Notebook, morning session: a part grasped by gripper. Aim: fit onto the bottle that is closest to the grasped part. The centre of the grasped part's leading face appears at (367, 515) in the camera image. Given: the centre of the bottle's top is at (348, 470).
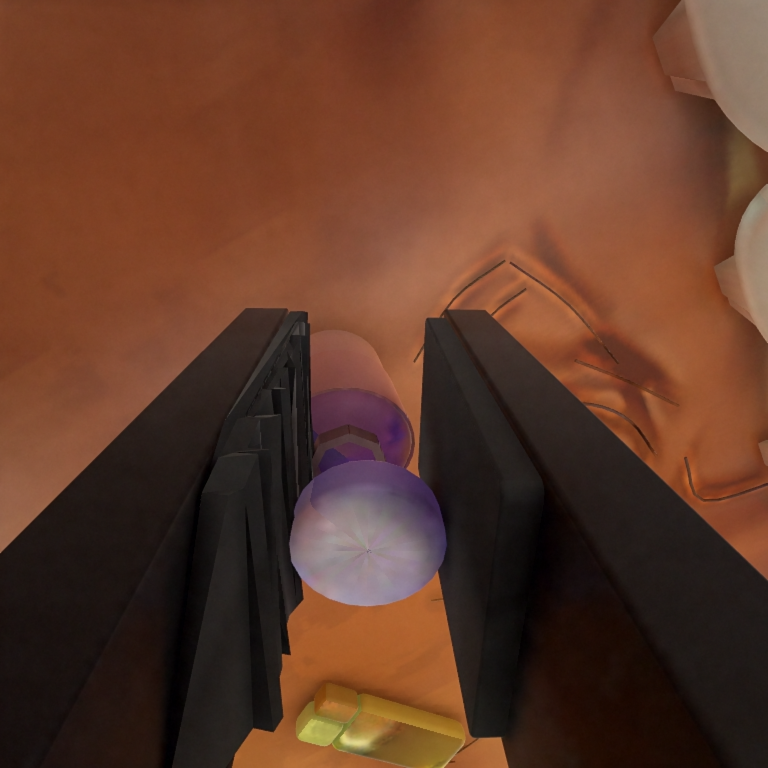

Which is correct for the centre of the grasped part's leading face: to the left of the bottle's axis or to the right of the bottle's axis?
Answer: right
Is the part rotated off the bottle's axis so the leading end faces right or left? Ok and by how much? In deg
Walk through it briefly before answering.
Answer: Leading end at (367, 515)
10 mm back along its center line: (368, 566)
If it were straight, that would be at (377, 570)
The difference has a component of 7.8 px left
At about 9.53 px/mm, that's 7.8 / 9.53 = 0.8 mm
Its tail end leans asin(0.8 / 10) = 5° that way, so its leading end points right
So: right, 5 degrees
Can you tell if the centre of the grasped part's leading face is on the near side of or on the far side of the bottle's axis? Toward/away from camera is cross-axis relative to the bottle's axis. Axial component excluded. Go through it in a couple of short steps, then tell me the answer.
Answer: Leading end at (367, 515), bottle at (348, 470)
Gap along the axis ≈ 21.0 mm
Pushed straight on, it lands at (354, 439)
Its miss has a component of 29.6 px to the near side
Scale that way ≈ 5.38 px/mm
Offset = 29.6 / 5.38 = 5.5 mm
So: near side
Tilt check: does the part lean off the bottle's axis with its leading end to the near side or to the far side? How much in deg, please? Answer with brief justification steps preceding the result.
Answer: Leading end at (367, 515)
10 mm back along its center line: (368, 566)
If it were straight, that would be at (377, 570)
The difference has a component of 5.6 px to the near side
At about 7.65 px/mm, that's 5.6 / 7.65 = 0.7 mm
Its tail end leans asin(0.7 / 10) = 4° that way, so its leading end points to the far side
So: far side, 4 degrees
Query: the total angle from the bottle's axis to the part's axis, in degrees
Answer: 6 degrees
